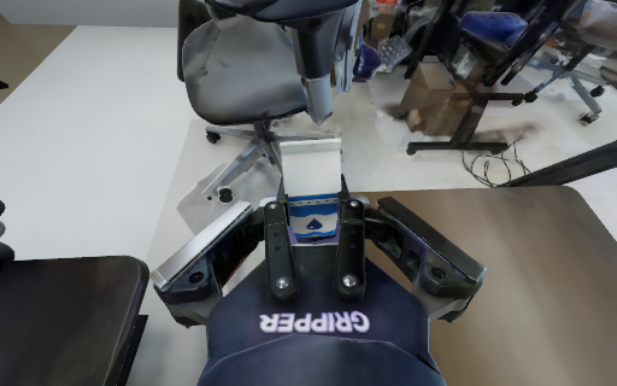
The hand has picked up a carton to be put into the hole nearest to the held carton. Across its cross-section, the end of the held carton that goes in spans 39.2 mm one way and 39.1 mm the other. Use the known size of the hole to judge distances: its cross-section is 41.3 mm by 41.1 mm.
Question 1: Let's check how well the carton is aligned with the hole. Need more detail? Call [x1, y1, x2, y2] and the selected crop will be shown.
[220, 100, 410, 290]
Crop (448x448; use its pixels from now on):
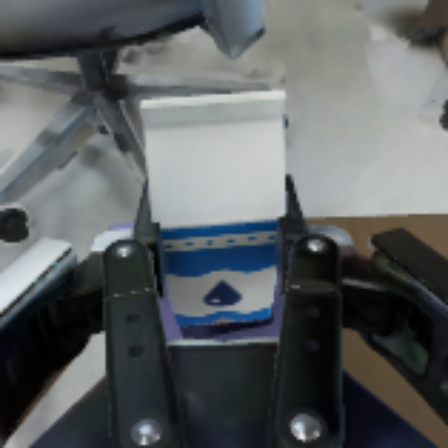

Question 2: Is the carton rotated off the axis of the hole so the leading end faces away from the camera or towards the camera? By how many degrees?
Towards, 3°

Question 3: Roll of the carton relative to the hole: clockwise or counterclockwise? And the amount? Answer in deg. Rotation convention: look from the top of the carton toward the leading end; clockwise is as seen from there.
Clockwise, 8°

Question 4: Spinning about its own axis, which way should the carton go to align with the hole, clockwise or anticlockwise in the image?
It should go anticlockwise.

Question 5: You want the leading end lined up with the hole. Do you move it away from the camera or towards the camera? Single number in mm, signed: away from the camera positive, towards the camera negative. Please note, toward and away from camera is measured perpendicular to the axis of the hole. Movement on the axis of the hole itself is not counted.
2.0

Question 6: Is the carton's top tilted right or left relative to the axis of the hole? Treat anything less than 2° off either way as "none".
Left

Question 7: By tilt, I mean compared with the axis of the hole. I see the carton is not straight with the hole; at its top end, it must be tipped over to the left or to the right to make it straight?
It must be tipped to the right.

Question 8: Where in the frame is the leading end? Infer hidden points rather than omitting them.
[221, 282]

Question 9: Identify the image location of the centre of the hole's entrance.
[219, 289]

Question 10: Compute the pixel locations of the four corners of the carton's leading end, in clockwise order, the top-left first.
[176, 248], [259, 241], [270, 320], [179, 328]

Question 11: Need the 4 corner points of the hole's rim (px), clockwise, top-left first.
[167, 256], [252, 241], [275, 324], [182, 342]

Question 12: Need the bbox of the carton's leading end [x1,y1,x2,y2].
[176, 241, 270, 328]

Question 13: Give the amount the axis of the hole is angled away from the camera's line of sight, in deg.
22°

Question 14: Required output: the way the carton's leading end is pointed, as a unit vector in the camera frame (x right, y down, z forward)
[0.04, 0.55, 0.84]

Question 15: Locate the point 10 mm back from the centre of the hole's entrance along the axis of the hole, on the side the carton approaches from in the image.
[220, 280]

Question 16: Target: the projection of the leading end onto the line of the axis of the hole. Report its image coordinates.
[221, 278]

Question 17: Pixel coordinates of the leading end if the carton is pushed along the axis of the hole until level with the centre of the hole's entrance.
[219, 293]

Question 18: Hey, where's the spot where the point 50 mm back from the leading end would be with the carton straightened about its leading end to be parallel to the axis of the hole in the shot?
[228, 226]
